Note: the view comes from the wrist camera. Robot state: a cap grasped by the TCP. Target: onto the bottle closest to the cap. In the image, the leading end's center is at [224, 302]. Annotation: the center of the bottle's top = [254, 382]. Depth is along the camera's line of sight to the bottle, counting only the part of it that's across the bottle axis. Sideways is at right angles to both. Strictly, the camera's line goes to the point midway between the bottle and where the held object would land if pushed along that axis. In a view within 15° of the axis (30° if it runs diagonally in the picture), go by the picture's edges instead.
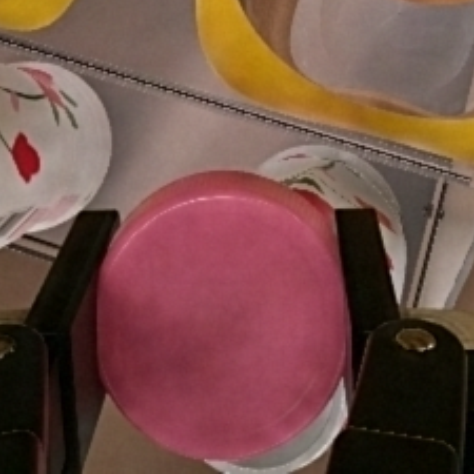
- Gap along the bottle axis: 35.0 mm
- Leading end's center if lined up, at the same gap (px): [224, 452]
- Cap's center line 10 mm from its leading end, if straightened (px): [214, 317]
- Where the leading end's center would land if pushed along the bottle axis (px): [253, 261]
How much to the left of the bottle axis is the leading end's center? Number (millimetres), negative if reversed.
10.8
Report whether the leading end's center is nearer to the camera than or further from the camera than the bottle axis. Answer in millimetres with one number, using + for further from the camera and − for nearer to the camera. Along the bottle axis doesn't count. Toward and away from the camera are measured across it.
-19.4
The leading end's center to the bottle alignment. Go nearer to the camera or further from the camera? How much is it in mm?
Further, 19.4 mm
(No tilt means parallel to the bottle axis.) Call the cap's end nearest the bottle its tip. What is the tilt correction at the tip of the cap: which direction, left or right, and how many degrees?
Right, 6°
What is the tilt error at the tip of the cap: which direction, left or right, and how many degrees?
Left, 6°
